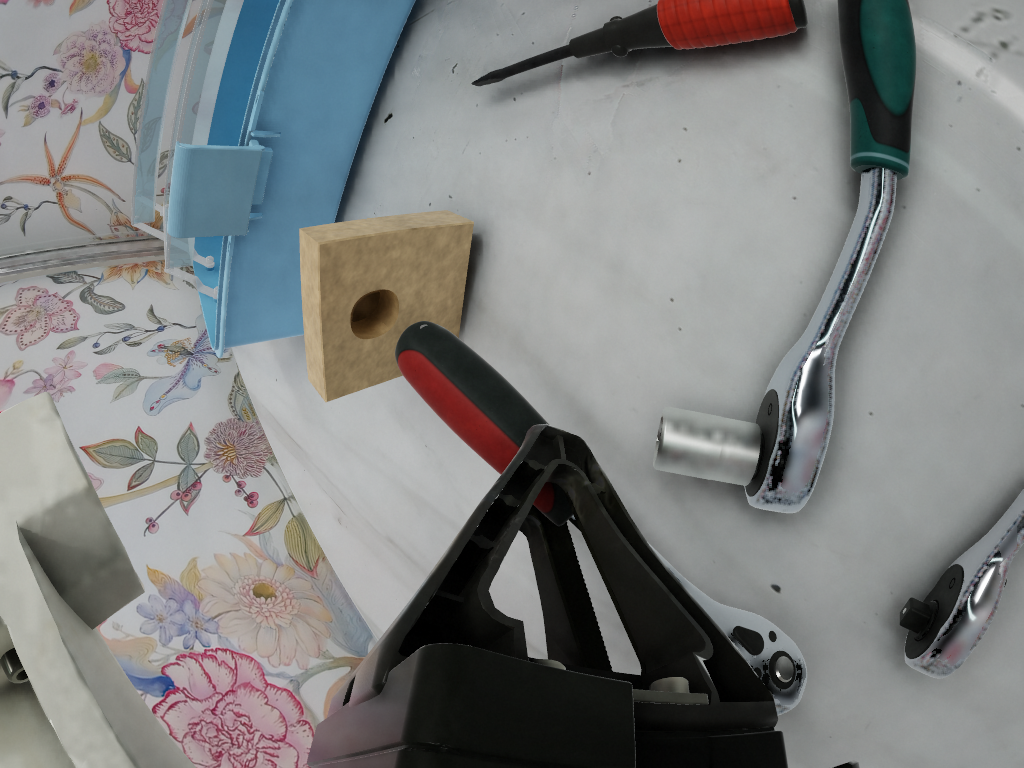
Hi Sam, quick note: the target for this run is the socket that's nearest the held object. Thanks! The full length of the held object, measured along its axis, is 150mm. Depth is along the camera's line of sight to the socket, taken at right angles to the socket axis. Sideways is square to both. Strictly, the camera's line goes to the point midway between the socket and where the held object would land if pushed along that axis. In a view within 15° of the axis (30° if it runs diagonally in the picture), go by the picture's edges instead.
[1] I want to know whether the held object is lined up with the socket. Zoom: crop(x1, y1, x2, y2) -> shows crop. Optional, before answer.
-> crop(300, 210, 620, 530)
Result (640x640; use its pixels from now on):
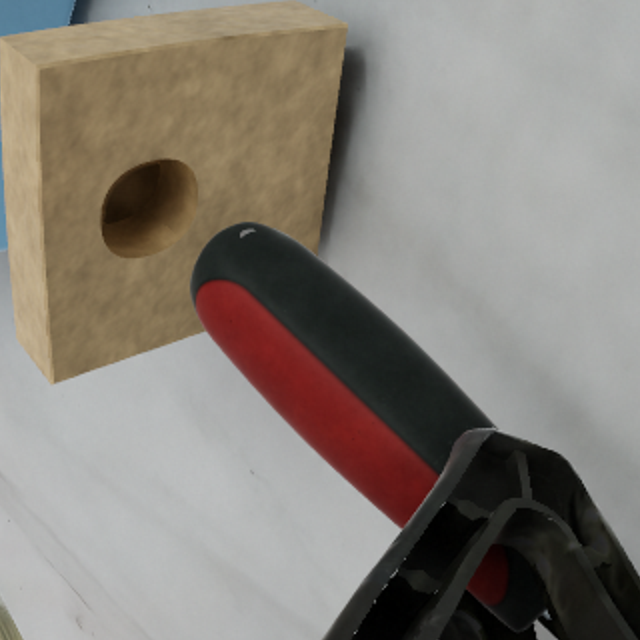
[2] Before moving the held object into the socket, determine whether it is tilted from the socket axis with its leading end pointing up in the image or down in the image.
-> up
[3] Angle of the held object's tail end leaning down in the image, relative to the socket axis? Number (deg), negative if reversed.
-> +5
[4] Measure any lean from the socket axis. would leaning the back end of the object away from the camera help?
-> no
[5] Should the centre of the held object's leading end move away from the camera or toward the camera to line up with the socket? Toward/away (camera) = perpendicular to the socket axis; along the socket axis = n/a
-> away
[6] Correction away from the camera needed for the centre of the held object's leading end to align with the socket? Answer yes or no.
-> yes
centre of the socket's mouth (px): (150, 209)
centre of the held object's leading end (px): (217, 251)
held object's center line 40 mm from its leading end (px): (406, 442)
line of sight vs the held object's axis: 60°
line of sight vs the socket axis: 39°
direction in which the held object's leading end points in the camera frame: [-0.69, -0.66, 0.29]
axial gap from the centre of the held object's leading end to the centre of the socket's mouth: 34 mm
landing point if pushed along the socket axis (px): (114, 165)
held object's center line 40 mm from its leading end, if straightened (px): (399, 400)
